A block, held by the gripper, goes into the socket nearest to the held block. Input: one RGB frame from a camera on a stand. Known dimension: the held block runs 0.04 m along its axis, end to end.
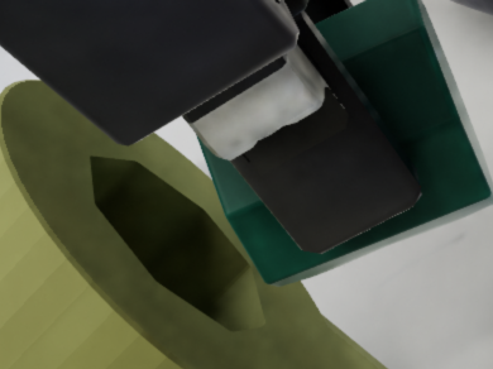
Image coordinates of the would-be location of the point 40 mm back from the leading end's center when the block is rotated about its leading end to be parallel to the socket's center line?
(404, 19)
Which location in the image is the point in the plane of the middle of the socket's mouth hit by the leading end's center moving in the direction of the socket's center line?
(183, 244)
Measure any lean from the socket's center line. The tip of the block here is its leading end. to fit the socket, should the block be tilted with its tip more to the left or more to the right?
right
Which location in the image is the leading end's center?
(238, 188)
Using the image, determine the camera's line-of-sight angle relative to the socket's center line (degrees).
70°
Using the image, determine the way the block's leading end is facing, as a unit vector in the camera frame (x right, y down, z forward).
[-0.89, 0.36, 0.28]
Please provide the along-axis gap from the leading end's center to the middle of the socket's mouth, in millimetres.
14.4 mm
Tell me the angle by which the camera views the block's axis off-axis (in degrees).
79°
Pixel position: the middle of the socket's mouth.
(181, 241)
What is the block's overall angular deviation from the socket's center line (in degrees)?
23°
